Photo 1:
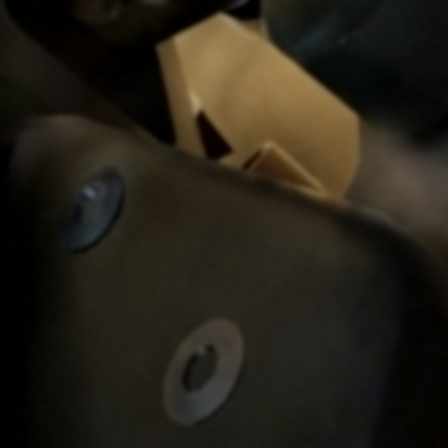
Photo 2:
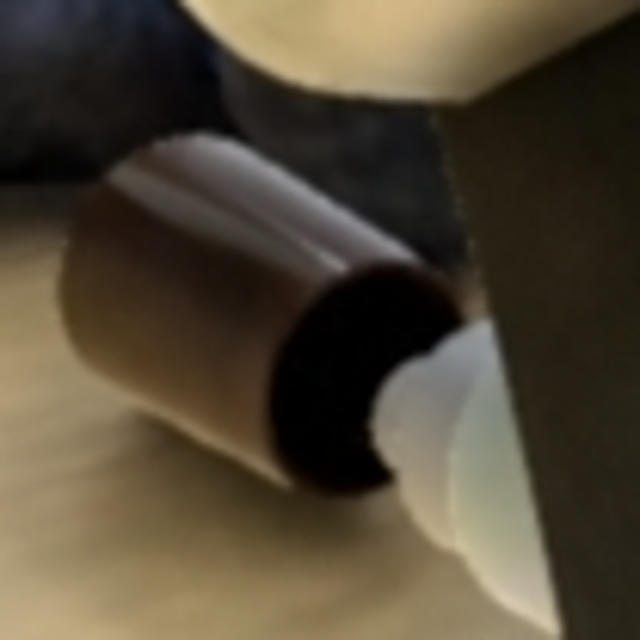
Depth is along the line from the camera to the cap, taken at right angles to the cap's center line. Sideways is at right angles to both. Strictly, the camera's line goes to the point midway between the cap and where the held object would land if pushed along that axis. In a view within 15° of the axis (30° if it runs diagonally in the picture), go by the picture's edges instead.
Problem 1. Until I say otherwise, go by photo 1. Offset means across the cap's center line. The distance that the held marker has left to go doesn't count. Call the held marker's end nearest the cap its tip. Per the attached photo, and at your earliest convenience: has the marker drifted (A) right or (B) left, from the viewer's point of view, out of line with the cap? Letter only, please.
A
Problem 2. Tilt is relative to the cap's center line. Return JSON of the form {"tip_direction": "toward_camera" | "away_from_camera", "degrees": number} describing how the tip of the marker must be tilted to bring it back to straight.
{"tip_direction": "toward_camera", "degrees": 13}
